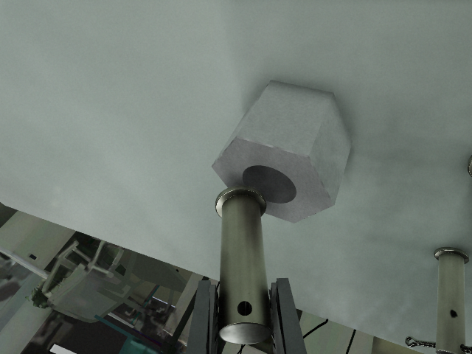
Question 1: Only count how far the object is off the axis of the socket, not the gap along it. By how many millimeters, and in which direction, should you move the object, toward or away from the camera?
15.4 mm toward the camera
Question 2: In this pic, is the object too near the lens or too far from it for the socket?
Too far
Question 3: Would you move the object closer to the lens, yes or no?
Yes
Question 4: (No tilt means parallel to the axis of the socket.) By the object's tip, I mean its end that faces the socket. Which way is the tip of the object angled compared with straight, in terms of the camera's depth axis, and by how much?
Away from the camera, 18.1°
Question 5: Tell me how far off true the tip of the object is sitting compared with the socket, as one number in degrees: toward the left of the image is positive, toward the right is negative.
21.1°
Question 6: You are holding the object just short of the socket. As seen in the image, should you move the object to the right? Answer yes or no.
Yes
